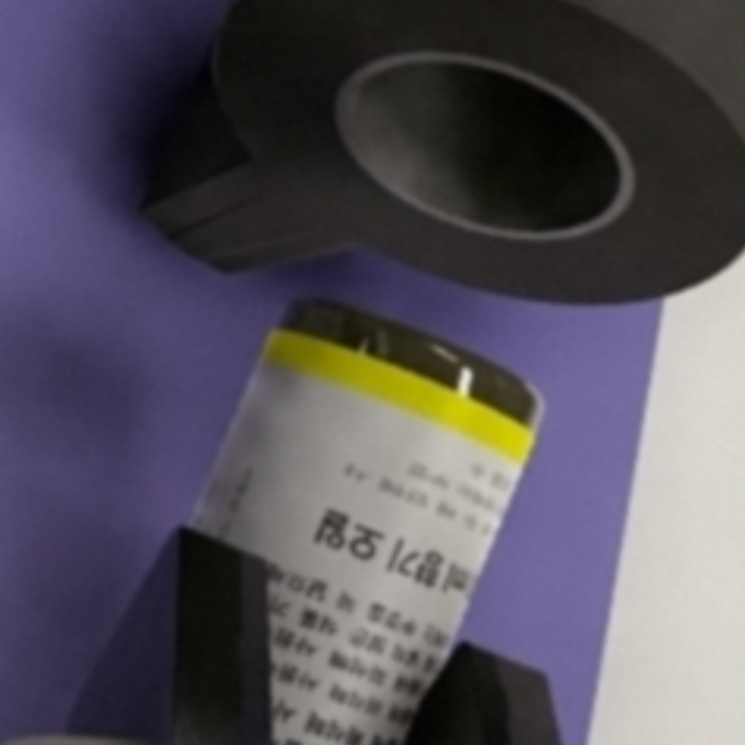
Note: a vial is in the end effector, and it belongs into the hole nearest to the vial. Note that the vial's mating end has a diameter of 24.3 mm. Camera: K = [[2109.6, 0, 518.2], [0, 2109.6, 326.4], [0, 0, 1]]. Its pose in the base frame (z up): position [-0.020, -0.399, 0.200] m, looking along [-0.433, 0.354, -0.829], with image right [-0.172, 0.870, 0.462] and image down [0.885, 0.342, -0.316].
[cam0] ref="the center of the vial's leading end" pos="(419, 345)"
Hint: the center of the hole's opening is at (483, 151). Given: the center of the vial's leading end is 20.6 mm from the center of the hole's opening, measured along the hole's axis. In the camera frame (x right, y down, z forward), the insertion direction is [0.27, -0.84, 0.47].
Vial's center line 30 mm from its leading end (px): (283, 680)
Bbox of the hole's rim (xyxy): [347, 61, 620, 232]
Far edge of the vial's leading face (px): (416, 361)
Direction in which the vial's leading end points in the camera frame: [0.37, -0.92, 0.14]
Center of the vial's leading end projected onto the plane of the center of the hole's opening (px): (486, 150)
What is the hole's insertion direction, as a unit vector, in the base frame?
[-0.99, 0.11, 0.00]
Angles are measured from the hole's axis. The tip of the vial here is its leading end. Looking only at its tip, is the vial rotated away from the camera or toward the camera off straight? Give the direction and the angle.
Toward the camera, 20°
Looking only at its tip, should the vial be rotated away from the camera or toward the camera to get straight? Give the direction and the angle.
Away from the camera, 20°
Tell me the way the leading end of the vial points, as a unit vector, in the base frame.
[-0.94, 0.05, 0.34]
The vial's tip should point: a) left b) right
a
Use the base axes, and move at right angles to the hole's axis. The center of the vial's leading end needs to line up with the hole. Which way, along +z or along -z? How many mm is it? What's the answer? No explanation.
-z, 0.3 mm
